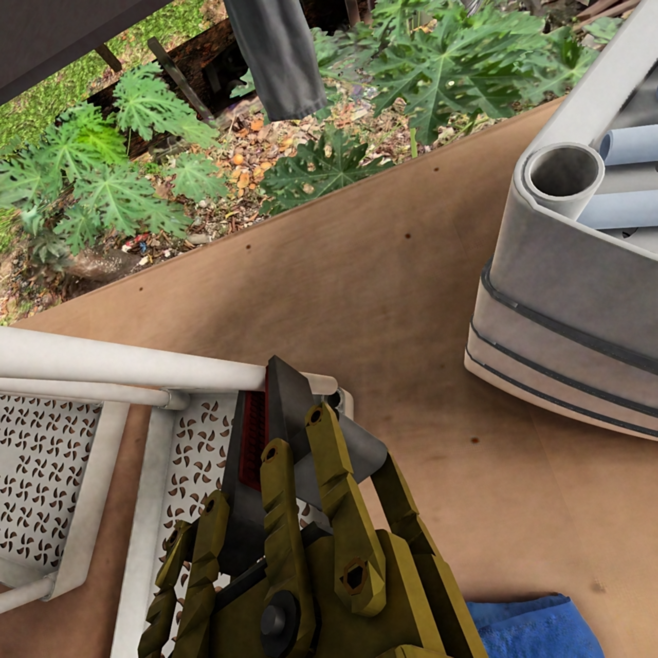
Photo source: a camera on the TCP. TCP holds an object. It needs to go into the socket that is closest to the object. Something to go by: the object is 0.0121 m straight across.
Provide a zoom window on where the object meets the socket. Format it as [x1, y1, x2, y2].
[280, 320, 380, 420]
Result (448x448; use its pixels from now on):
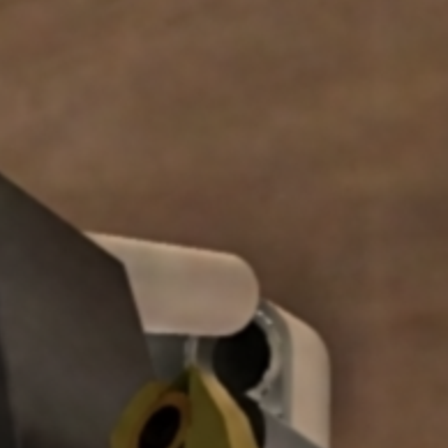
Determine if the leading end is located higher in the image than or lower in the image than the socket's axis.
Higher
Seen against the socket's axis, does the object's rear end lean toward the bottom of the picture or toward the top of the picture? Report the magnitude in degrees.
7° down
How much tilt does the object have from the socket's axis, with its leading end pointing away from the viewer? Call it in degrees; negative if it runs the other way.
-8
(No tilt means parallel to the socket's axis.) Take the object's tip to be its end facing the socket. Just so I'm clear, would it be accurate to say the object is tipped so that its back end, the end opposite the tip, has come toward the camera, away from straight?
No
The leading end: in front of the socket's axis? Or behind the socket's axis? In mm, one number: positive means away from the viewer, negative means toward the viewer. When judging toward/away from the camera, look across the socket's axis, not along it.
0
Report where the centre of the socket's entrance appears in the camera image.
(231, 354)
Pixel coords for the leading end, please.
(223, 294)
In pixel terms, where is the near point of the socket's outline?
(267, 367)
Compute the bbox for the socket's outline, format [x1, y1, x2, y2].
[194, 315, 269, 394]
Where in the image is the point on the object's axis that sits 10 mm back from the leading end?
(191, 291)
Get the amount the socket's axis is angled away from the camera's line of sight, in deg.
18
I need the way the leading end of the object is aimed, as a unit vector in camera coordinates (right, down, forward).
[0.46, 0.19, 0.87]
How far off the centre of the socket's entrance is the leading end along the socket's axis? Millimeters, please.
14 mm
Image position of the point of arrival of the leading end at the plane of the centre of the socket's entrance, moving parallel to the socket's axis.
(249, 305)
